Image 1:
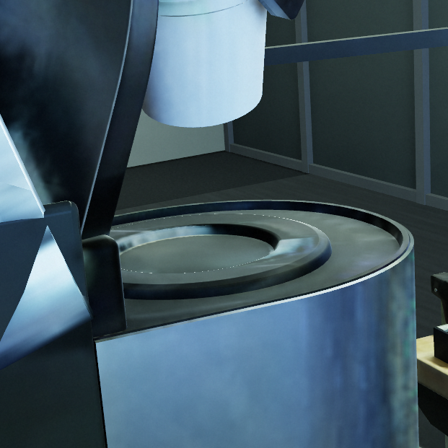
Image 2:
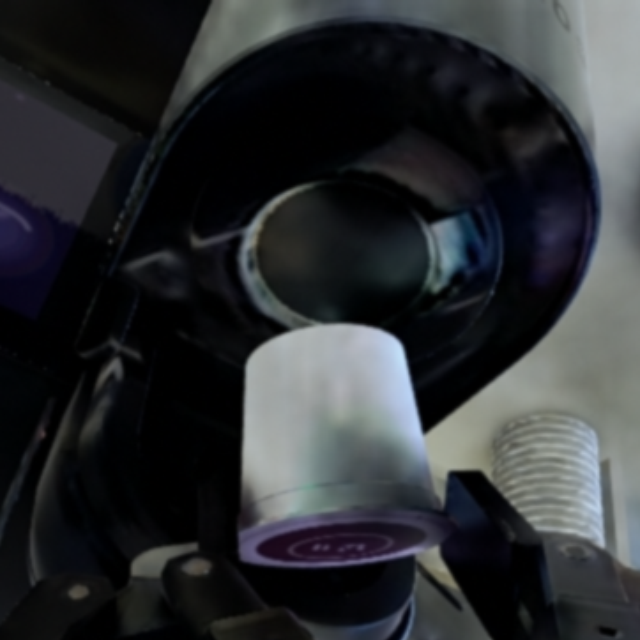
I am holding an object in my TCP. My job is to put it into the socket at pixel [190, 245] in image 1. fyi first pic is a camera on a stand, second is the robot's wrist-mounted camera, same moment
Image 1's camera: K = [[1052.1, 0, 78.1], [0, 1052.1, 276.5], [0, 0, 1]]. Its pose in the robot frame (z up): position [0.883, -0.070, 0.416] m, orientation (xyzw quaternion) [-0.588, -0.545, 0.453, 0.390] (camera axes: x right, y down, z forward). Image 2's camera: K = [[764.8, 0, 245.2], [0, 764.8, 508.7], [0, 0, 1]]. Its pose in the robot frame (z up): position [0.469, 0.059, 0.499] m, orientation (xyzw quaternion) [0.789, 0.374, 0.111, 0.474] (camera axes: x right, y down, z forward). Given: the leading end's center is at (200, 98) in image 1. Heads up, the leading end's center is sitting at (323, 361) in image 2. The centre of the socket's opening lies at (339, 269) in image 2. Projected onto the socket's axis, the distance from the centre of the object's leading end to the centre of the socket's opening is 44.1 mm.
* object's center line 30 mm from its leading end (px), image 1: (193, 6)
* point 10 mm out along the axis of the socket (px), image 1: (188, 214)
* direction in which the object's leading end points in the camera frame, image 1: [0.14, 0.78, 0.61]
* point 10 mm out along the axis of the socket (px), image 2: (335, 294)
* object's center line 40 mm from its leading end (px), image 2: (339, 525)
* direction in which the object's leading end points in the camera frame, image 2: [-0.06, -0.96, 0.28]
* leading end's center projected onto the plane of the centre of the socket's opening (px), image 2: (344, 239)
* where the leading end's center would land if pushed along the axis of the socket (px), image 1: (211, 237)
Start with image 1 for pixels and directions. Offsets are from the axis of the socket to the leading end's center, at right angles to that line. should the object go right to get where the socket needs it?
no
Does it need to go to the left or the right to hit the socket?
left
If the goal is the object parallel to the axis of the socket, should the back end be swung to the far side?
yes
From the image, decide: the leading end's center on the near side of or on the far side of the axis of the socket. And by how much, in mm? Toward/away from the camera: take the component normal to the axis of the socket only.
far side, 7.3 mm
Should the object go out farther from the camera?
No
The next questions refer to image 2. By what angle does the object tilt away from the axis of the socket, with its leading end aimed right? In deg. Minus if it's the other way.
-14
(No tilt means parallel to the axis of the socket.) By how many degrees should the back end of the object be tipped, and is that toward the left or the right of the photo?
14°, toward the left.
